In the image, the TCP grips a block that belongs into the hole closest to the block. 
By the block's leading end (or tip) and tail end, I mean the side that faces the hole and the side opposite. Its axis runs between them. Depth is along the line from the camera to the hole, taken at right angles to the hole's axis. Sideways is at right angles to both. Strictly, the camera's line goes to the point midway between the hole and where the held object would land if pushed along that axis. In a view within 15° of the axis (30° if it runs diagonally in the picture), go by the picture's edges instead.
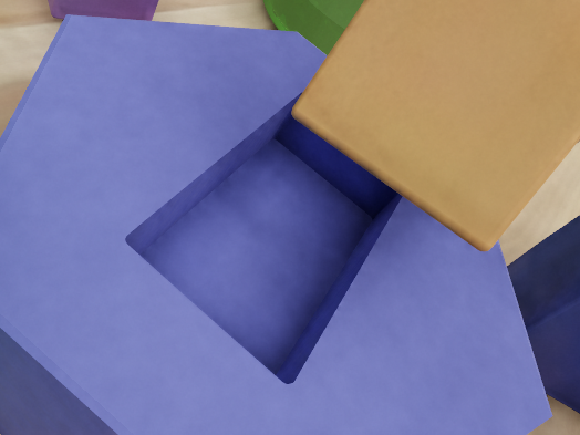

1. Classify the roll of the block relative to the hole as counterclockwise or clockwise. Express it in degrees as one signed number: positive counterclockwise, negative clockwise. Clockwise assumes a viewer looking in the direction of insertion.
-9
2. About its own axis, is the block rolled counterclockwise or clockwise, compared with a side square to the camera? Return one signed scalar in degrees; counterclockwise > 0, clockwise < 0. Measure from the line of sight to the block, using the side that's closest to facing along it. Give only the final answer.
-5
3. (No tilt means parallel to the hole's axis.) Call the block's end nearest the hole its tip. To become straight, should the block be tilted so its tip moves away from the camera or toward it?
It should be tilted so its tip moves away from the camera.
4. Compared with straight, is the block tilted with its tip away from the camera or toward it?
It's tilted with its tip toward the camera.
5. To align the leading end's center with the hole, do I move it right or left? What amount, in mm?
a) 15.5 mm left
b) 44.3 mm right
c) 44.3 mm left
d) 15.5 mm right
a
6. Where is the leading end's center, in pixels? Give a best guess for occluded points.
[412, 174]
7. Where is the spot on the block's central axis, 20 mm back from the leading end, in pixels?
[468, 97]
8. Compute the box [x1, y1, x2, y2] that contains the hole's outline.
[120, 89, 415, 387]
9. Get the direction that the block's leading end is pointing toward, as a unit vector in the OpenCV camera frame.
[-0.53, 0.82, 0.22]
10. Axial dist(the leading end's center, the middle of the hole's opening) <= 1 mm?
no
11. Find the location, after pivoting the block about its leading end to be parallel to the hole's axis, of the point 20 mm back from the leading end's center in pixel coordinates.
[472, 112]
